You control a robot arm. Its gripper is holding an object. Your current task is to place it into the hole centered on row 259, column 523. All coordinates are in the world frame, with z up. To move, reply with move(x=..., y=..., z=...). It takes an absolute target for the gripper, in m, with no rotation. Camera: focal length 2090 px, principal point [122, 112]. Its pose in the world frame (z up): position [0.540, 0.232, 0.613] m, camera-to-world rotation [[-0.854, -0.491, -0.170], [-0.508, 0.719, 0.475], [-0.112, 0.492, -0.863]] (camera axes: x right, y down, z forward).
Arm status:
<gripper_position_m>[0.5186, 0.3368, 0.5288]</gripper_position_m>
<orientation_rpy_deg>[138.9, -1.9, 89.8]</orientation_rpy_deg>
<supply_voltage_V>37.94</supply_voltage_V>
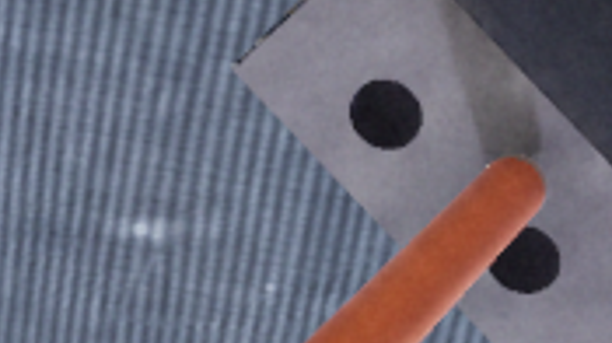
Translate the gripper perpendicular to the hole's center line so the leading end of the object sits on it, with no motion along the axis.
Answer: move(x=0.5117, y=0.3461, z=0.5309)
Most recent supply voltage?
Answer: 37.94 V
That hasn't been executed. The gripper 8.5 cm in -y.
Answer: move(x=0.5186, y=0.2518, z=0.5288)
